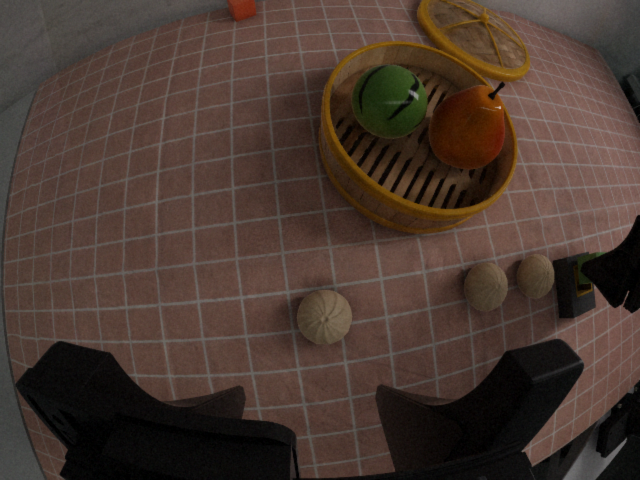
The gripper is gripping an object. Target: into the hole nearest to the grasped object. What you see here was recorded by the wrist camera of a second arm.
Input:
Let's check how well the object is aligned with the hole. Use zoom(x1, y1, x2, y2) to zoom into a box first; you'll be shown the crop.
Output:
zoom(540, 210, 640, 310)
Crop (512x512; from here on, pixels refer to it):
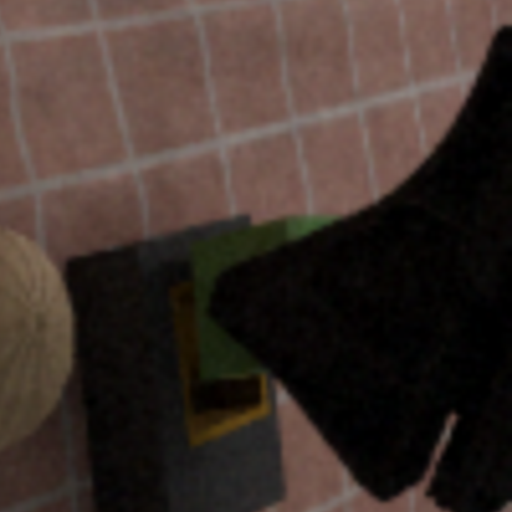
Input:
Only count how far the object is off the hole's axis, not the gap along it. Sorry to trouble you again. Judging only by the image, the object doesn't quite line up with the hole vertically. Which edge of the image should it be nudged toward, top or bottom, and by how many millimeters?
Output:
Bottom, 10.5 mm
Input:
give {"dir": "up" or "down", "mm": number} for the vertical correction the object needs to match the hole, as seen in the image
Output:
{"dir": "down", "mm": 10.5}
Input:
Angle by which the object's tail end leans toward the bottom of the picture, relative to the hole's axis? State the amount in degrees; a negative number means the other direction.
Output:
-1
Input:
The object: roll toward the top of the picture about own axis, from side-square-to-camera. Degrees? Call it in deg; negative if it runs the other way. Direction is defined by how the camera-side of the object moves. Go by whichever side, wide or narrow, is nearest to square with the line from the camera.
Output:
4
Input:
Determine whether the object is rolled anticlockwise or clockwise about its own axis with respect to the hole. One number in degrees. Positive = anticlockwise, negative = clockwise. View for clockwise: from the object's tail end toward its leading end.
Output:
-9
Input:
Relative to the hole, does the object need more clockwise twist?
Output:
No.
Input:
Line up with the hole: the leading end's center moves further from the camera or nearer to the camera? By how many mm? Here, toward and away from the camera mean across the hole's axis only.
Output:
Unclear from this view: probably between 5.0 mm nearer and 6.0 mm further. I'd look again from closer, or from another side.
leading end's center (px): (231, 309)
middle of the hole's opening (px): (221, 352)
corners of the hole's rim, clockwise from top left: (176, 295), (245, 272), (263, 405), (194, 434)
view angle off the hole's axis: 54°
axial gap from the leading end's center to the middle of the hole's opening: 7.5 mm
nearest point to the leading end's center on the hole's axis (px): (242, 349)
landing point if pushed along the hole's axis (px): (210, 312)
